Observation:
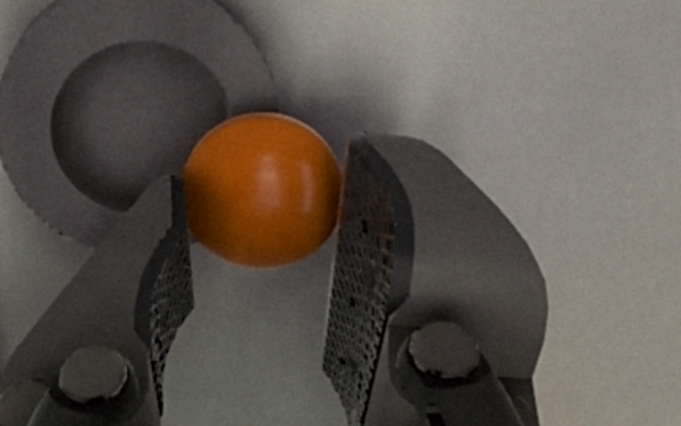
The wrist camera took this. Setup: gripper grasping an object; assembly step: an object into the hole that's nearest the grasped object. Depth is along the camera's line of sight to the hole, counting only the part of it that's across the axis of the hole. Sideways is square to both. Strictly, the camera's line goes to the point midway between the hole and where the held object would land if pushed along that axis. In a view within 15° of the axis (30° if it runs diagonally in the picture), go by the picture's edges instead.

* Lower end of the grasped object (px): [262, 184]
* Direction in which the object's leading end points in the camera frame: [0.00, -0.41, 0.91]
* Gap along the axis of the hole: 6.2 mm
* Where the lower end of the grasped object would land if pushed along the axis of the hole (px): [254, 172]
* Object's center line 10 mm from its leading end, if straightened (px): [274, 205]

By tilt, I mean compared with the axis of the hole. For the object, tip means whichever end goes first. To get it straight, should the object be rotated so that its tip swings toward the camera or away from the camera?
Toward the camera

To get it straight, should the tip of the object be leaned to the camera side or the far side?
Lean it 6° to the camera side.

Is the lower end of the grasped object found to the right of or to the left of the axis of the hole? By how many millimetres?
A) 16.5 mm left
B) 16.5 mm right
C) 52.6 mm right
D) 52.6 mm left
B

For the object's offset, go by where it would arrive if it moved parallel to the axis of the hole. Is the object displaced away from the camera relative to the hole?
Yes

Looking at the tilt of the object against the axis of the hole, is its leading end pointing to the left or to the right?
Right

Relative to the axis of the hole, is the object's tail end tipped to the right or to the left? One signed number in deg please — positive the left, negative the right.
12
